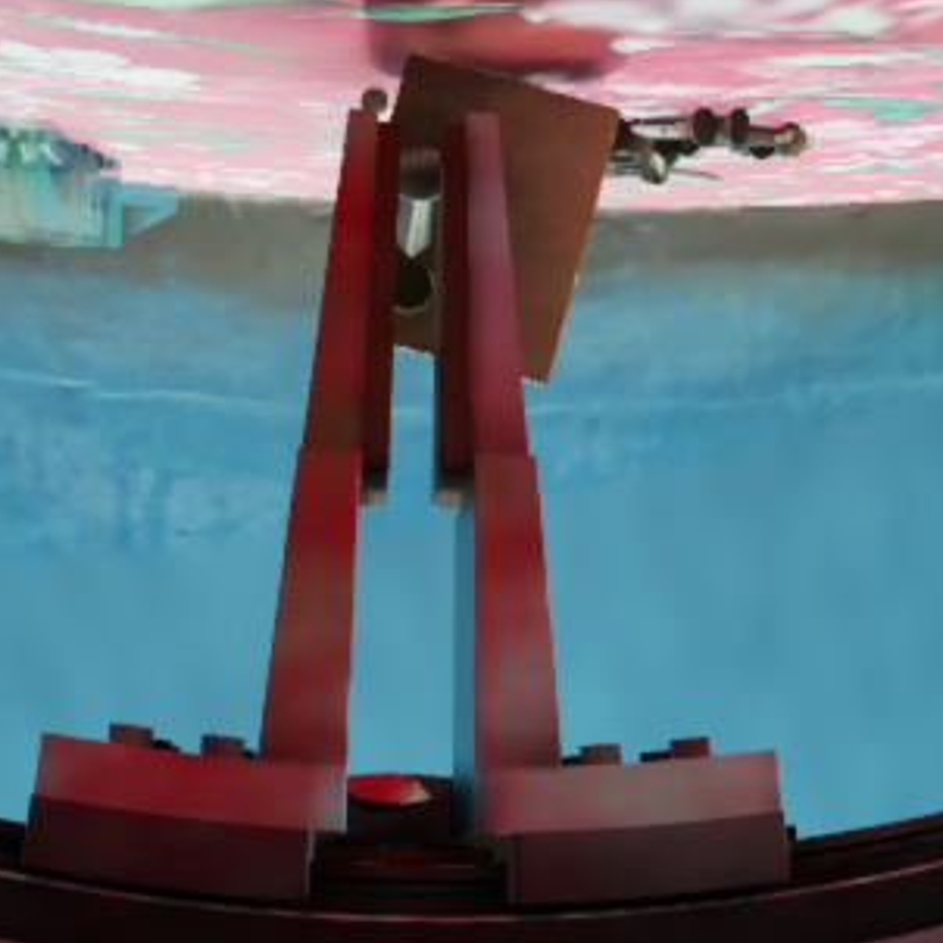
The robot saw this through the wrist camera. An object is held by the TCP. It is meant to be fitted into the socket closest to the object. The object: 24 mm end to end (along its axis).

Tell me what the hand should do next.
Tilt the object's tail end 2° to the left and 26° toward the bottom of the picture, pivoting on its leading end. Move the object 4.8 mm toward the bottom of the picture. Then slide it straight in.
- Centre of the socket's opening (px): (408, 288)
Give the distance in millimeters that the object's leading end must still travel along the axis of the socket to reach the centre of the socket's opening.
Unclear from nearly end-on: about 0 to 8 mm. A side view would settle it.
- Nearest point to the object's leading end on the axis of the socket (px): (408, 288)
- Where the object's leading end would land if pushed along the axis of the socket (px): (411, 255)
